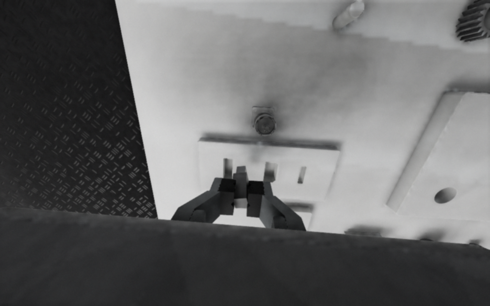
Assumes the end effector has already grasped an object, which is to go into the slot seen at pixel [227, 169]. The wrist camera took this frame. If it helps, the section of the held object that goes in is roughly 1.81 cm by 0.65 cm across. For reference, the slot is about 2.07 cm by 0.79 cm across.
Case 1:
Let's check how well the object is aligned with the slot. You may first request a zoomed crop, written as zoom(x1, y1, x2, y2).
zoom(200, 120, 300, 220)
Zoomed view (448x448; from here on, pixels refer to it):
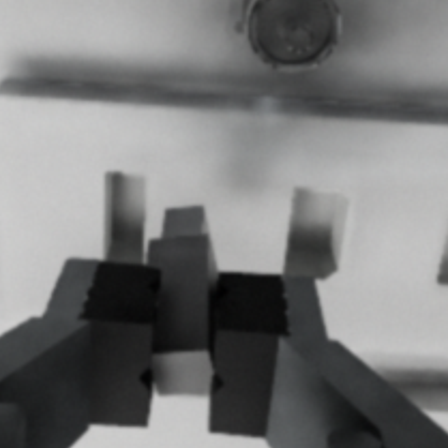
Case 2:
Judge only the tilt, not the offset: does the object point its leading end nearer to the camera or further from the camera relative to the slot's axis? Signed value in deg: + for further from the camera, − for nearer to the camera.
-13.5
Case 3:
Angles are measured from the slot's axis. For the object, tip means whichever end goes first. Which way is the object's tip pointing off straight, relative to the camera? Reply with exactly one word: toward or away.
toward
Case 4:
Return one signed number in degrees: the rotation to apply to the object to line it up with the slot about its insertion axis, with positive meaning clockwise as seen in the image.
12.9
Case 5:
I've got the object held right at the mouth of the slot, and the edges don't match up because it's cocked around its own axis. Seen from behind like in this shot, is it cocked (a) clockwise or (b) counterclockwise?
b
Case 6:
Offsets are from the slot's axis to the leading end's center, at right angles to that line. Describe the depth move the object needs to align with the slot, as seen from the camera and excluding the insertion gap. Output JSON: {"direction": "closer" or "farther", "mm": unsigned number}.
{"direction": "farther", "mm": 5.6}
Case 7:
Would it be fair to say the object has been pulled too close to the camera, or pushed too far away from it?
pulled
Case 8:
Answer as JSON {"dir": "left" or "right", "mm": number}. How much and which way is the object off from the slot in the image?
{"dir": "right", "mm": 13.2}
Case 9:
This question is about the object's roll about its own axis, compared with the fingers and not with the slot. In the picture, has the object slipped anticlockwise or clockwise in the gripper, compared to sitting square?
anticlockwise
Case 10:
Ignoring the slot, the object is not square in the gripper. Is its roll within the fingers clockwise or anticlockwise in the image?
Anticlockwise
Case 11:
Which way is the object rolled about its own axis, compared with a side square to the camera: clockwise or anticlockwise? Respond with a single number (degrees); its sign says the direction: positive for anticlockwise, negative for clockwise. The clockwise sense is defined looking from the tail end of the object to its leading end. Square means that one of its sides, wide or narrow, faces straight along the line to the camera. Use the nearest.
13.6
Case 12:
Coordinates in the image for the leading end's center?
[193, 246]
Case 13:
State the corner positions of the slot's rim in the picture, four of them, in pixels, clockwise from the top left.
[104, 171], [146, 174], [143, 268], [103, 265]
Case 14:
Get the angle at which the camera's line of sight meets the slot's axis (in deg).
29.5
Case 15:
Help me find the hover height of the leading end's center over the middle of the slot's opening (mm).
14.9
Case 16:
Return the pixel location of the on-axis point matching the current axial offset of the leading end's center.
[113, 262]
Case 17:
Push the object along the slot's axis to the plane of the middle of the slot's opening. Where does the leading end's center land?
[196, 206]
